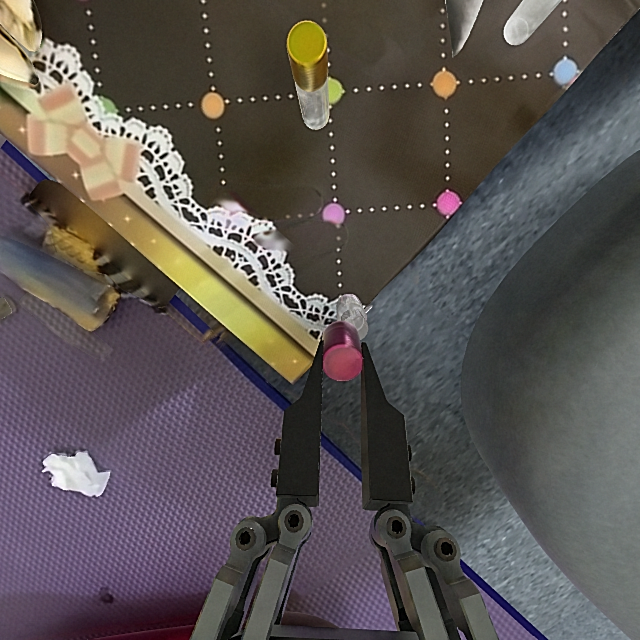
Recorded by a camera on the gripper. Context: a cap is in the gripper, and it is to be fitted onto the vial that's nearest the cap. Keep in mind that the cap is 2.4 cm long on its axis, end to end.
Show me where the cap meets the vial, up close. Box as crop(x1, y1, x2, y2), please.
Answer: crop(300, 280, 400, 380)
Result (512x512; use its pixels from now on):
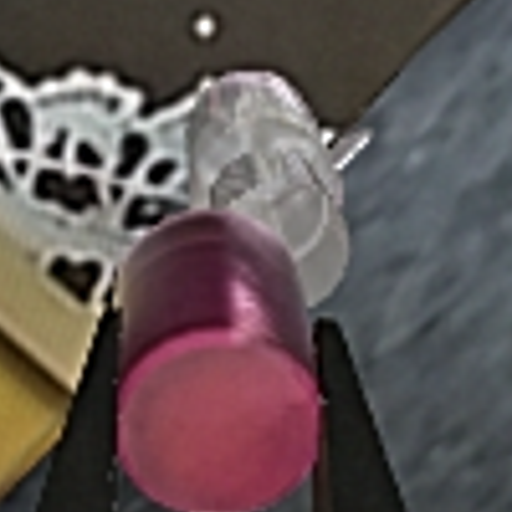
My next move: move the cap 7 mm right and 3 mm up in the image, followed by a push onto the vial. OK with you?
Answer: No. Swing the cap's back end 13° up in the image, pivoting on its leading end. Then make that move, and slide it straight on.
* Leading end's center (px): [208, 295]
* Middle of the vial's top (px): [281, 248]
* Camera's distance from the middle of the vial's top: 16.5 cm
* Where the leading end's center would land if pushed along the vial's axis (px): [207, 280]
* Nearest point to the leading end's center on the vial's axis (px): [285, 261]
